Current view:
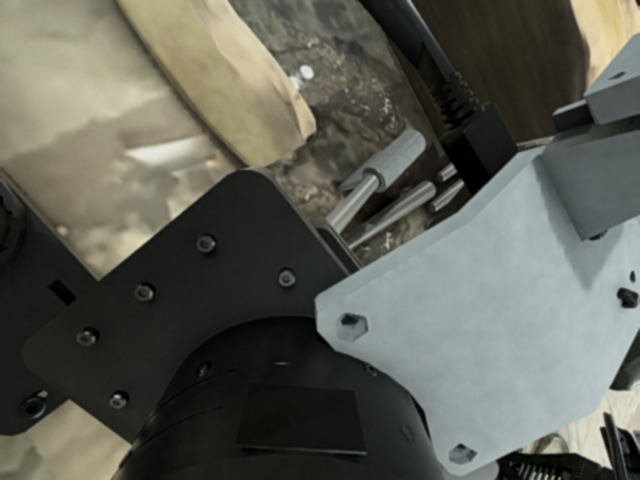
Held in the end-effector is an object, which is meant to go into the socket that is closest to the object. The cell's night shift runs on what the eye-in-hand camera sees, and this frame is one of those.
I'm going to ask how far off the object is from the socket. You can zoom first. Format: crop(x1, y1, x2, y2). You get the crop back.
crop(310, 120, 410, 220)
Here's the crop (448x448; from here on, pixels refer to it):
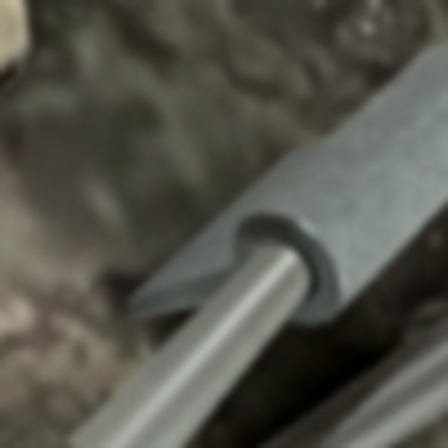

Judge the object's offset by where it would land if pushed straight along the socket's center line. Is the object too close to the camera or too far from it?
Too close

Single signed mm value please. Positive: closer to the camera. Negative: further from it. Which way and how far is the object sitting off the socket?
5.6

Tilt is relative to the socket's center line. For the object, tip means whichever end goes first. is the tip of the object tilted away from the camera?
yes
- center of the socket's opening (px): (285, 270)
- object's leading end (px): (284, 269)
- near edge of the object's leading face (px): (301, 252)
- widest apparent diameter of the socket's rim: 78 px
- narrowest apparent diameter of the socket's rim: 50 px
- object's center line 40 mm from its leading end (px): (151, 417)
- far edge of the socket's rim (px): (268, 287)
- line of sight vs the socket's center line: 51°
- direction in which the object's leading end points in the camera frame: [0.58, -0.65, 0.49]
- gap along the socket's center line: 4.7 mm
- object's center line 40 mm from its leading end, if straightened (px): (129, 420)
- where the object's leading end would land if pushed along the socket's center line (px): (300, 253)
